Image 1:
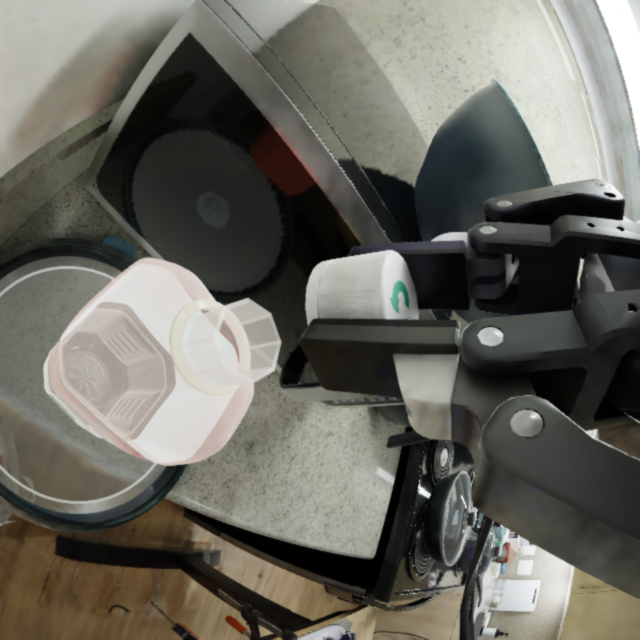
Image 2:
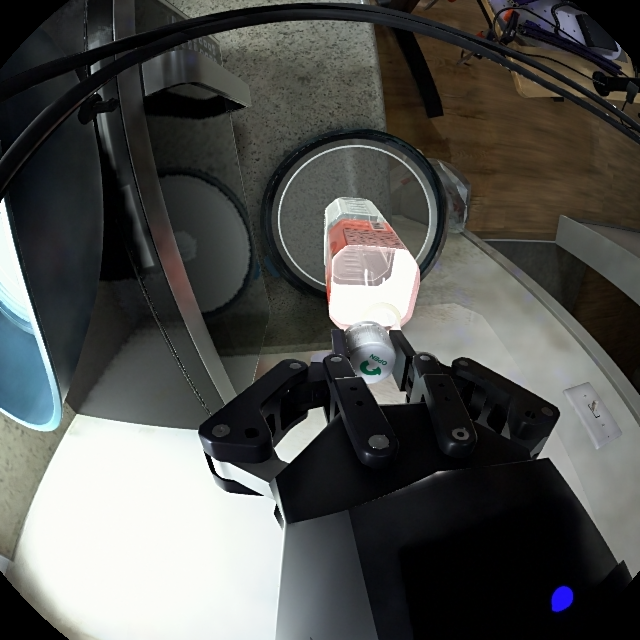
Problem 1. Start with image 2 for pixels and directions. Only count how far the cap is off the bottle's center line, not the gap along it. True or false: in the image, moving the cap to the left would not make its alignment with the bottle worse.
False
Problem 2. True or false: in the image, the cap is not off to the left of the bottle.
False
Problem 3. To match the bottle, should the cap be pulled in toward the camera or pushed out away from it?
Pushed out
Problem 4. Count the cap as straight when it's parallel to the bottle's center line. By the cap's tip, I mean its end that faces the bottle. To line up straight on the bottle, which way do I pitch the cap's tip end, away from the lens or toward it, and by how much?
Toward the lens, 6°
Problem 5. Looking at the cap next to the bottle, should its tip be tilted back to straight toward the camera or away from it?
Its tip should be tilted back toward the camera.
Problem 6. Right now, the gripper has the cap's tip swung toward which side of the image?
Left
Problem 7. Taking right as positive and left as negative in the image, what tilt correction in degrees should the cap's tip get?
3°
